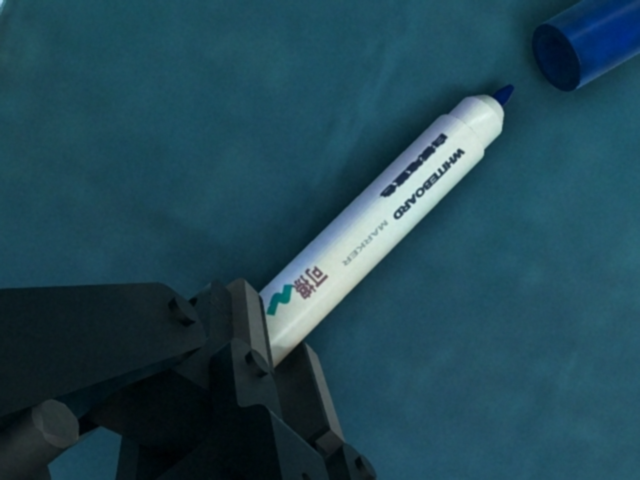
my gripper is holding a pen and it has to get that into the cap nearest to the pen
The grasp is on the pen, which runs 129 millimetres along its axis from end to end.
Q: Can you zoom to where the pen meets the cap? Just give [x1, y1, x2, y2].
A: [390, 0, 590, 200]
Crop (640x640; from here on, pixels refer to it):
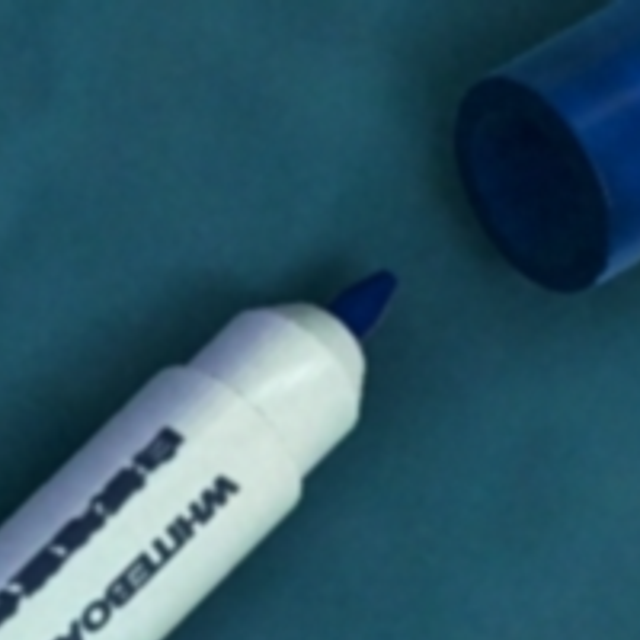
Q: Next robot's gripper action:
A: Tilt the pen's tail end 14° up in the image and 7° away from the camera, pivoting on its leading end. Shift the pen 4.9 mm toward the camera. Then guide it straight in.
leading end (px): x=388, y=278
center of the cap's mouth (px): x=526, y=189
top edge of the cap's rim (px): x=487, y=114
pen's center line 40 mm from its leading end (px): x=62, y=602
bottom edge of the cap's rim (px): x=566, y=264
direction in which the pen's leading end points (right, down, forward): [0.71, -0.69, 0.15]
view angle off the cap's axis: 61°
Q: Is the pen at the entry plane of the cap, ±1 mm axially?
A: no
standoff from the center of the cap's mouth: 11.4 mm
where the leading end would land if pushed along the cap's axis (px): x=503, y=213
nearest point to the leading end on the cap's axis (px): x=408, y=256
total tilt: 16°
